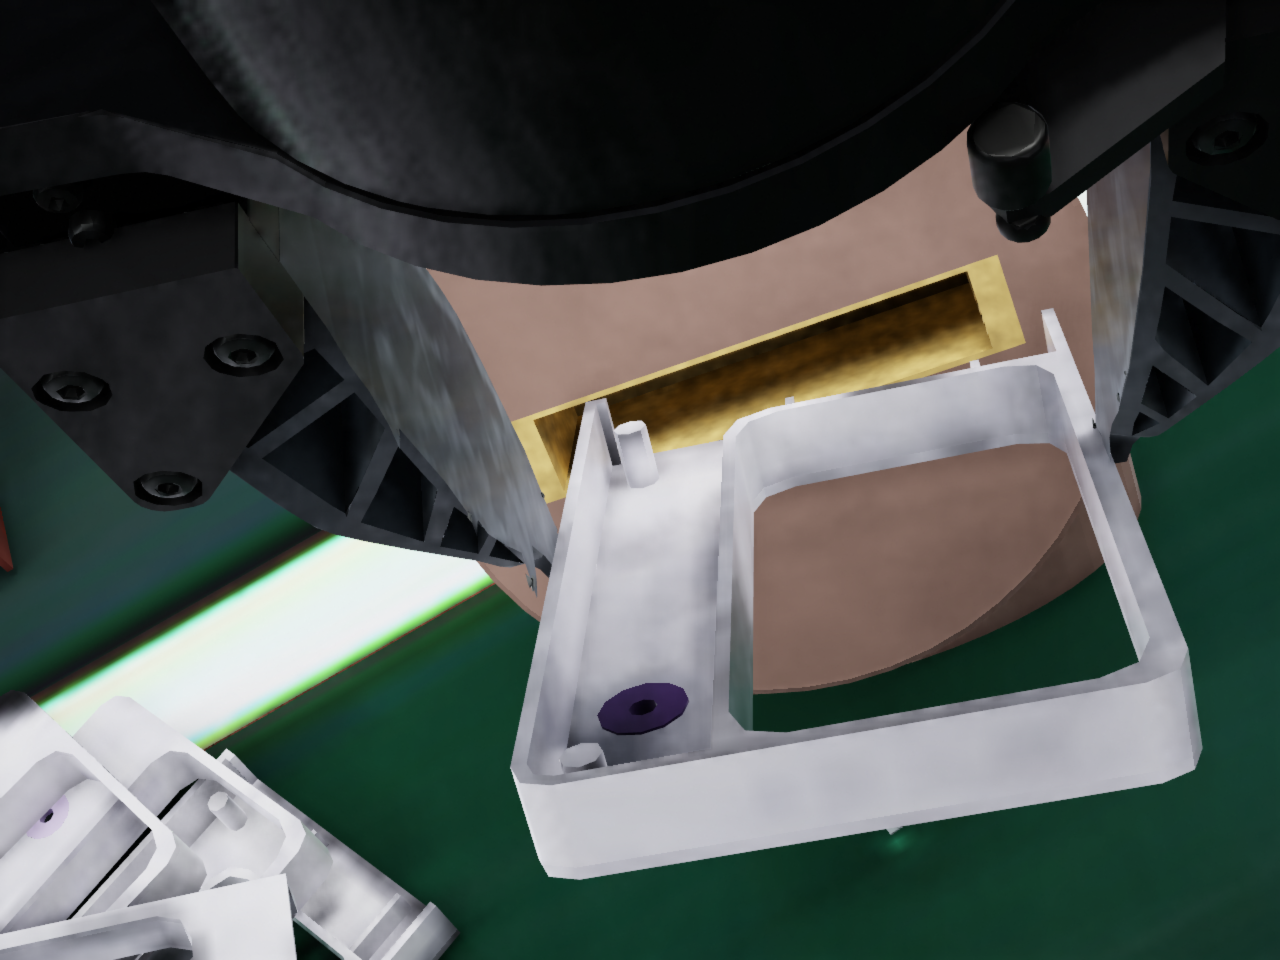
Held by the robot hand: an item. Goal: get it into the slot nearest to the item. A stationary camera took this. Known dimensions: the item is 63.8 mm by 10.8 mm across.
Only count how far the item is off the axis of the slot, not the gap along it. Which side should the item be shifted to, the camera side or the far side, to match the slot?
The far side, 3.2 mm.
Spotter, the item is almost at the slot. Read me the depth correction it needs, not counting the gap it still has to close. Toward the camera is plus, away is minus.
-3.2 mm
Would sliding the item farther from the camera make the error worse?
No
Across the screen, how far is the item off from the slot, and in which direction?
8.6 mm to the right
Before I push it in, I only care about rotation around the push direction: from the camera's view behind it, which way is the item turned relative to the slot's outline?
Clockwise
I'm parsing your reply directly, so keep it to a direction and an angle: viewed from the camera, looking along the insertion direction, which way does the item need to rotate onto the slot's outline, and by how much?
counterclockwise 8°
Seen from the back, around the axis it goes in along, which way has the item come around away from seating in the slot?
Clockwise
